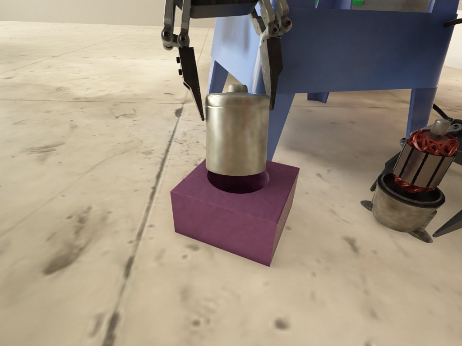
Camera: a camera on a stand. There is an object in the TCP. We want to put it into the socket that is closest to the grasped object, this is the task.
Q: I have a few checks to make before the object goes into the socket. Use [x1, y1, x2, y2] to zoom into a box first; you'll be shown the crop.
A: [130, 70, 290, 230]
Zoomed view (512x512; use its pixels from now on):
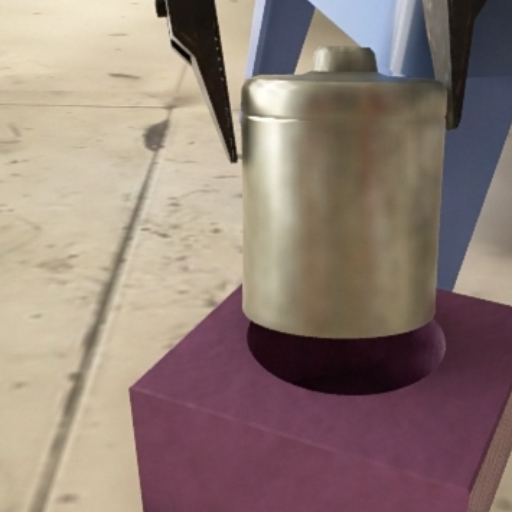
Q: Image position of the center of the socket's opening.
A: (346, 335)
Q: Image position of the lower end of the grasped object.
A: (338, 308)
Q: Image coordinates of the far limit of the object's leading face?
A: (341, 284)
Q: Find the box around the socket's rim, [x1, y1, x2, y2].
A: [247, 286, 445, 395]
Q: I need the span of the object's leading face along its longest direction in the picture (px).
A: 193
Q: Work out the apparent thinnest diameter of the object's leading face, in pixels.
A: 54
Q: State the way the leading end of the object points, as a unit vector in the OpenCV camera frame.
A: [-0.02, 0.95, 0.31]
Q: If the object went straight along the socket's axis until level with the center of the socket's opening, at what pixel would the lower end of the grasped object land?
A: (337, 334)
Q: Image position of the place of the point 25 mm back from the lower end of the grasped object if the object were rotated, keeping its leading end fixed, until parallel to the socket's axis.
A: (342, 235)
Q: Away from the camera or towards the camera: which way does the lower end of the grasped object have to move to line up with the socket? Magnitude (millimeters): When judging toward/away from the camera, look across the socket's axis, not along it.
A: 0.2 mm towards
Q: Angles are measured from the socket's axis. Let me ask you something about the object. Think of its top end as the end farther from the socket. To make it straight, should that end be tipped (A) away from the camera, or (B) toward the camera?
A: B
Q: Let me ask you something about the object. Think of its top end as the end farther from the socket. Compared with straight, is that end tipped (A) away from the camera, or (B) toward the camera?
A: A
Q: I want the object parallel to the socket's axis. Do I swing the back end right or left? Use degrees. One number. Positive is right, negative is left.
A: 2
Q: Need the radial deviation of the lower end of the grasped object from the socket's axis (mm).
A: 2.8
